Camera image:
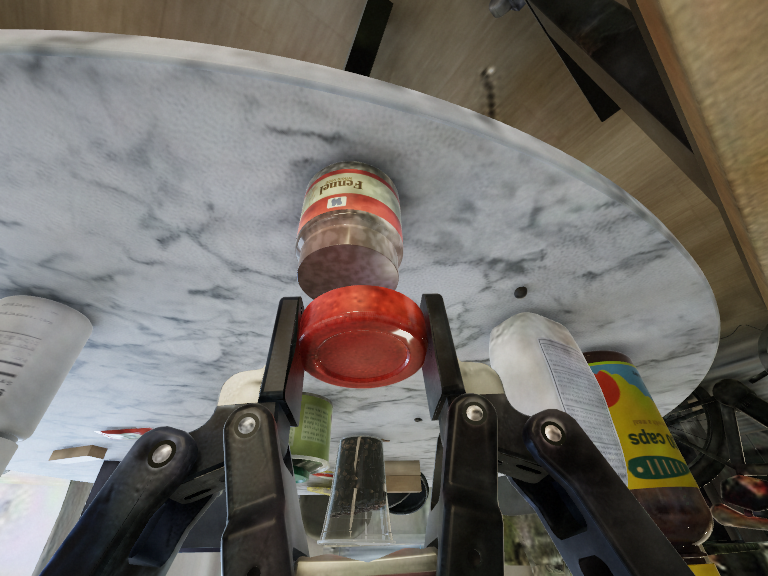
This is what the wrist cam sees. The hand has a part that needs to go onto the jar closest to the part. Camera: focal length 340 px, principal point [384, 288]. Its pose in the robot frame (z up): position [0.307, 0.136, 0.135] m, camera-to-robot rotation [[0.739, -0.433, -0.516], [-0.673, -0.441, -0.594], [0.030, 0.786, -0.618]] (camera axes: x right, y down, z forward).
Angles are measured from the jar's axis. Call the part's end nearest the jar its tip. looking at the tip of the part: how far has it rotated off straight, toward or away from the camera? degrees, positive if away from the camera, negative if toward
+5.3°
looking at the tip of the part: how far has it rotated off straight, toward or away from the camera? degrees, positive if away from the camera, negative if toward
+5.3°
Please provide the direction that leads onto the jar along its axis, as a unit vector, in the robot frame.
[0.00, 0.00, -1.00]
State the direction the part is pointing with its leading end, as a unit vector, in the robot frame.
[-0.07, -0.06, -1.00]
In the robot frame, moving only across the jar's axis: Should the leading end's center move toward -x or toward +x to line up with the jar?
-x
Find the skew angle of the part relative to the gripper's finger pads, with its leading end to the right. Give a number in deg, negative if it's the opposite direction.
1.4
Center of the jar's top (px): [348, 280]
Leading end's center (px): [363, 327]
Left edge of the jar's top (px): [296, 279]
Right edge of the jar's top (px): [399, 282]
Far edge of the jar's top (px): [348, 309]
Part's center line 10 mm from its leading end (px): [363, 351]
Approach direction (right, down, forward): [-0.03, -0.79, 0.62]
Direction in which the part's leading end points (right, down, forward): [-0.04, -0.73, 0.69]
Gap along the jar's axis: 21.4 mm
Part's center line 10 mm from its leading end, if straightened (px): [363, 352]
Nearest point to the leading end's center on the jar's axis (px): [346, 327]
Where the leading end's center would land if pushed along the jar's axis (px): [363, 280]
